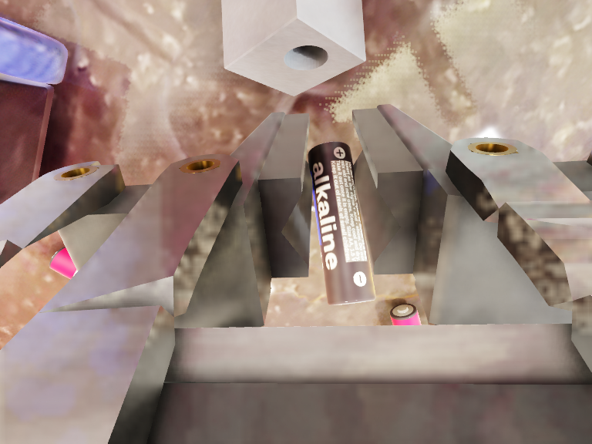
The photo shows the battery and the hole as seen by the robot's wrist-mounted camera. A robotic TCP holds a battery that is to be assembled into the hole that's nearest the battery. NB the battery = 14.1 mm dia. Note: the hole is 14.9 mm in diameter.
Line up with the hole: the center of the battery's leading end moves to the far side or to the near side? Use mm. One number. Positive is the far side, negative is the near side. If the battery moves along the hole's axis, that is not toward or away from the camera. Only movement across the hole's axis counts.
-0.7

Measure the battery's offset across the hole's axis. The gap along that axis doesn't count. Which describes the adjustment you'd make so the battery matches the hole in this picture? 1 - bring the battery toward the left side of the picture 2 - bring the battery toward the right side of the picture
1

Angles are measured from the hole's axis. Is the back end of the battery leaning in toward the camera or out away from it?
toward

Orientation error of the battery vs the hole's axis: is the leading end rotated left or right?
left

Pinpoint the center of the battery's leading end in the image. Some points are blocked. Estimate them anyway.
[328, 147]

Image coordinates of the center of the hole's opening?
[306, 58]

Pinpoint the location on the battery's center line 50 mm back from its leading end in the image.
[352, 302]

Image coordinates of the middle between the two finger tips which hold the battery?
[331, 147]

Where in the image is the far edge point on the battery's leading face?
[328, 156]

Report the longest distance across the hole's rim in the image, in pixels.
45 px

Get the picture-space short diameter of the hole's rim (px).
25 px

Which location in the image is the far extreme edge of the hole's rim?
[307, 70]

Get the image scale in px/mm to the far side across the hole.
1.6

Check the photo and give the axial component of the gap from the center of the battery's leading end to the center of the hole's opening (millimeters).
30.7 mm

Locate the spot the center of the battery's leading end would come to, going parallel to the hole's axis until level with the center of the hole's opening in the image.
[322, 58]
